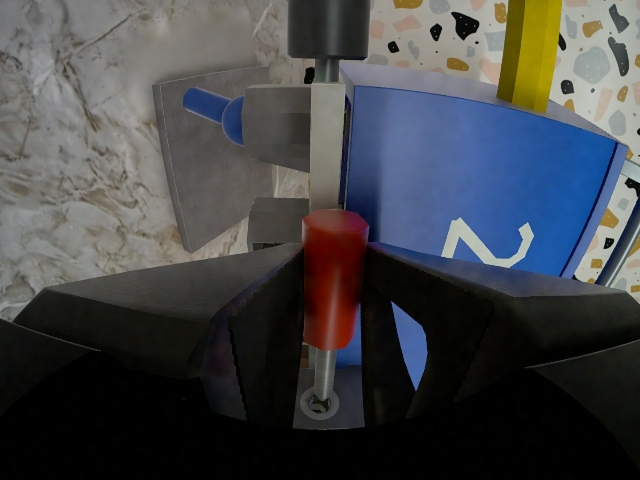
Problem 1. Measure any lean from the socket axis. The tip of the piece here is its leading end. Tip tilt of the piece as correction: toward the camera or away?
As correction, the tip should be tilted 8.8° away from the camera.
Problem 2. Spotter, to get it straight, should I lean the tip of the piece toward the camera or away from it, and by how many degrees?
Away from the camera, 8.8°
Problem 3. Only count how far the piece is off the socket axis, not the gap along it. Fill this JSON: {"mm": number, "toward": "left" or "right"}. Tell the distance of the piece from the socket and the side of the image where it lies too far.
{"mm": 1.0, "toward": "right"}
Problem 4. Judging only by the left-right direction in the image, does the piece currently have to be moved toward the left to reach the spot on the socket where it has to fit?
Yes
